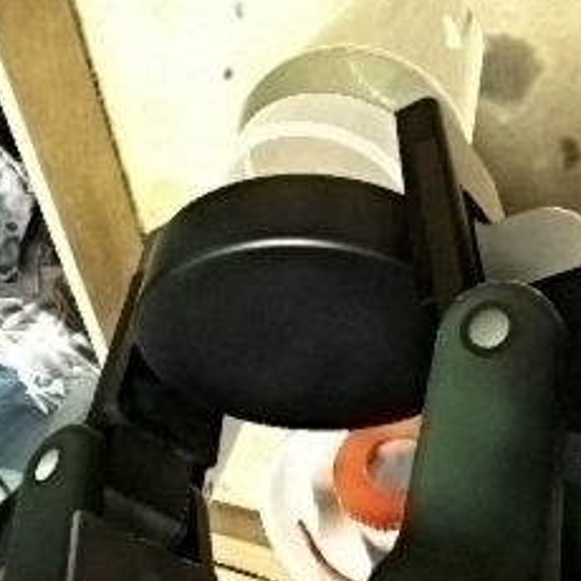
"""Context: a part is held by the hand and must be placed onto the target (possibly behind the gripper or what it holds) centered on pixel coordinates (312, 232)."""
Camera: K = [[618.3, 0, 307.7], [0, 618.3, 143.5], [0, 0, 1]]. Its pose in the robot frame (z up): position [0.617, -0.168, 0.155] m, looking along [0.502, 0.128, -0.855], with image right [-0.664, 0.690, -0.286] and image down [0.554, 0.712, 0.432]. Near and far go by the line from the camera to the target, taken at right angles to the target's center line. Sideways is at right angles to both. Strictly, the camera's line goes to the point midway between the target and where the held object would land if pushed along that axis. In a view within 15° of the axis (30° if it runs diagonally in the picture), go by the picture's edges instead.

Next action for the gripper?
Swing the part's rear end 17.0° to the left and 9.4° nearer to the camera, pivoting on its leading end. Shift the part 3.7 mm to the left and 2.7 mm nearer to the camera. Then guide it straight on.

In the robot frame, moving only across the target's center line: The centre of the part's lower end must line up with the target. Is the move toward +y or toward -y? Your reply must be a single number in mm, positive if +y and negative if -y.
-4.4

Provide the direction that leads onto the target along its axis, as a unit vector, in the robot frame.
[0.00, 0.00, -1.00]

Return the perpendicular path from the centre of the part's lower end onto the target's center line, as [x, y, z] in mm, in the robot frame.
[-1.0, -4.4, 0.0]

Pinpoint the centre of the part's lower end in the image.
[311, 288]

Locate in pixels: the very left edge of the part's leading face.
[151, 252]

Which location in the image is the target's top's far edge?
[275, 312]

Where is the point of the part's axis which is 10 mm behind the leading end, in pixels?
[307, 346]

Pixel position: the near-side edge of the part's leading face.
[374, 182]

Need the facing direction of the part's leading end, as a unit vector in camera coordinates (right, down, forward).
[0.06, -0.66, 0.75]

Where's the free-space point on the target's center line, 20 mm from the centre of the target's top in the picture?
[272, 311]

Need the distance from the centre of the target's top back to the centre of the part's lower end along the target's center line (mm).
9.3 mm

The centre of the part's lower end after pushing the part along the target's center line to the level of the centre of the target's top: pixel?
[326, 253]
